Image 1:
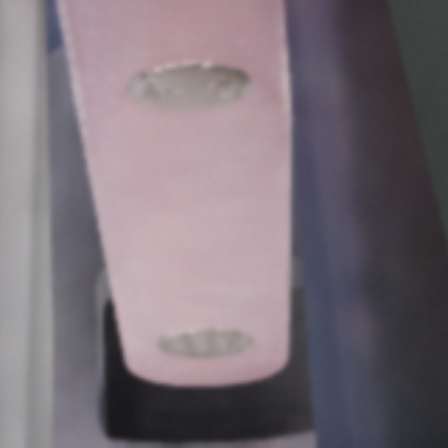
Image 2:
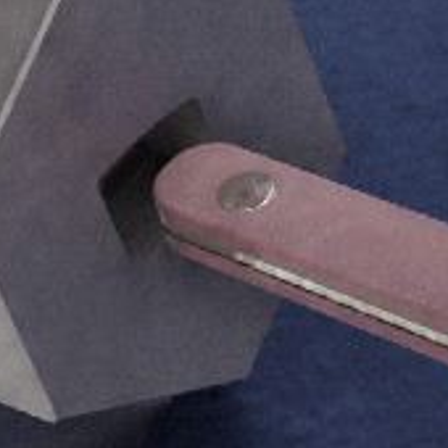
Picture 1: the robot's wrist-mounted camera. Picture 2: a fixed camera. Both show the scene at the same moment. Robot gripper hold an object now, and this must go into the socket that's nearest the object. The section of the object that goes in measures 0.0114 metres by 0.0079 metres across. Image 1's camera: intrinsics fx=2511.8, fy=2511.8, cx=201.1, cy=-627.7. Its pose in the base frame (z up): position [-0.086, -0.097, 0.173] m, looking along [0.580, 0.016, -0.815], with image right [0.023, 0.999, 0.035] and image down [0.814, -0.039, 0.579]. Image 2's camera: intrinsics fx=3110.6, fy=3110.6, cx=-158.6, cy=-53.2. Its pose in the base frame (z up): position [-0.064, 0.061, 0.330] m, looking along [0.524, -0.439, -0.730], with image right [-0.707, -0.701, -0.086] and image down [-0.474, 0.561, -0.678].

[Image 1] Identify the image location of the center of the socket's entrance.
(210, 347)
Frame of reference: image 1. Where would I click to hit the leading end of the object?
(207, 334)
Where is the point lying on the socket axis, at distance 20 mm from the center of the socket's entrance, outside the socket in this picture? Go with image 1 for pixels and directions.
(209, 299)
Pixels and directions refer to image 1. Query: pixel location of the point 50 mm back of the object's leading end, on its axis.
(184, 74)
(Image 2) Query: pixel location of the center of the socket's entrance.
(164, 180)
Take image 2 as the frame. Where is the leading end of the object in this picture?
(174, 187)
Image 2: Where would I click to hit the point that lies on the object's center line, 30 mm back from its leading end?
(394, 272)
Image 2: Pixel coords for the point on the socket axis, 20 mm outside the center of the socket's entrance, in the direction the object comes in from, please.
(298, 219)
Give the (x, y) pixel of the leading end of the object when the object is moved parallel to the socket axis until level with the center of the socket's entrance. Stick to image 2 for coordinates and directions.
(167, 185)
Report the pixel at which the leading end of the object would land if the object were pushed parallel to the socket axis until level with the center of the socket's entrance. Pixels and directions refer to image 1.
(207, 336)
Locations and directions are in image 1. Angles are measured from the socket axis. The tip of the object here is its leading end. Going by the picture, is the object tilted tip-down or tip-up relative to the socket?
tip-down
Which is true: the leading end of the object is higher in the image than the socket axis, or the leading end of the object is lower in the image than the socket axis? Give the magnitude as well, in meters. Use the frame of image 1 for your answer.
Higher, 0.001 m
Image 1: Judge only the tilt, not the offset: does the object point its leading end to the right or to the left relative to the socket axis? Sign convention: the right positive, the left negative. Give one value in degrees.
1
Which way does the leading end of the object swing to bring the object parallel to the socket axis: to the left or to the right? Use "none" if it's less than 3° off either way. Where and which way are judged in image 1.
none
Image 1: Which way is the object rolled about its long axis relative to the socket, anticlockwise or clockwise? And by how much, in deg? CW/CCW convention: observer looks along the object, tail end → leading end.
Clockwise, 1°
